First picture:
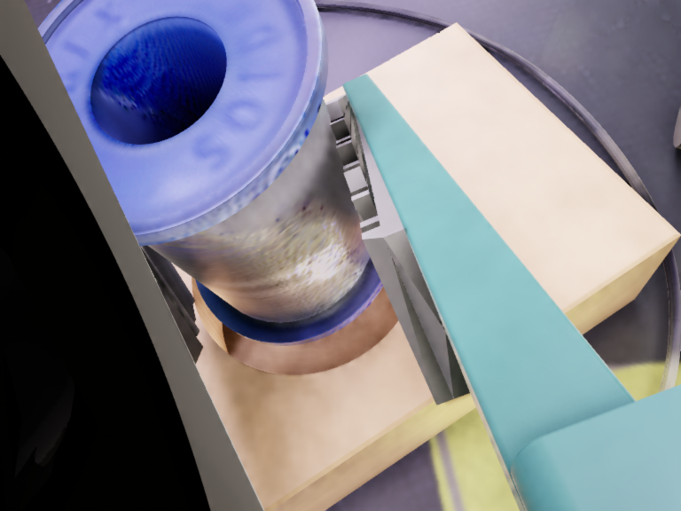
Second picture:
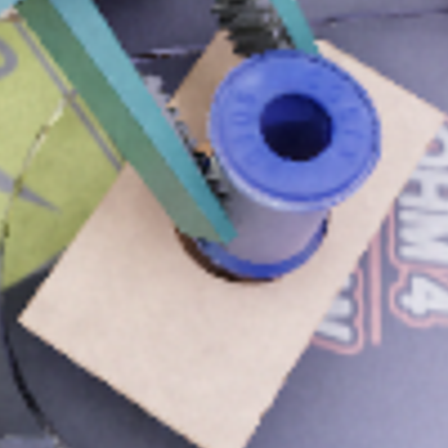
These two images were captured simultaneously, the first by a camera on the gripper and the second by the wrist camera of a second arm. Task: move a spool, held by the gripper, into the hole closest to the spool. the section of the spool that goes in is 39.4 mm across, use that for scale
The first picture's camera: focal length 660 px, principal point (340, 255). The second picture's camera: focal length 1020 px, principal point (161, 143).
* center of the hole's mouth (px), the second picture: (248, 206)
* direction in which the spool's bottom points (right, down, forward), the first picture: [0.25, 0.35, 0.90]
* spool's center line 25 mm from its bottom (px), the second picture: (274, 174)
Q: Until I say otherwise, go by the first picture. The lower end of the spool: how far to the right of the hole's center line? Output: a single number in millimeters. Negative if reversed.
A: 0
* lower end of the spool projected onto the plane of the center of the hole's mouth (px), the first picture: (298, 253)
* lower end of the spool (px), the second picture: (256, 209)
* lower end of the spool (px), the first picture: (294, 242)
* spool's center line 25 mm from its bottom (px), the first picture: (244, 181)
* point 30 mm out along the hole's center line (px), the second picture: (258, 181)
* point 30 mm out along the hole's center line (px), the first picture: (273, 175)
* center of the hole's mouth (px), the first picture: (303, 264)
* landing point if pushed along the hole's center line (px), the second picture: (255, 212)
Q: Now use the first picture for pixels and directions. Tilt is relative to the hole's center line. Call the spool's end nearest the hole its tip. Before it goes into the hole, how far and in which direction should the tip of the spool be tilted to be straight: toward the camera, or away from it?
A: 3° toward the camera
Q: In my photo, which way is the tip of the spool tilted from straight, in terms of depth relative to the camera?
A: Away from the camera
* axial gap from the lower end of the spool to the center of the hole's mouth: 4 mm
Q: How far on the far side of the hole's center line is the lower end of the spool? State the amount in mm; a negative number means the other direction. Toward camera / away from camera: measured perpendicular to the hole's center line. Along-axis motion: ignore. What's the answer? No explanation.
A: 3
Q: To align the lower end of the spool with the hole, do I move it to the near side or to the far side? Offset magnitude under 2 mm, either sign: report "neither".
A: near side
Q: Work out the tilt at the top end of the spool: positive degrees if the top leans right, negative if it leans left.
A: -10°
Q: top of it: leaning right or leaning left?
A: left
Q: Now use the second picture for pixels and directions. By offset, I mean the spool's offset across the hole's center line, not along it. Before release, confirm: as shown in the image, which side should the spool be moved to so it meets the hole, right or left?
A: Left
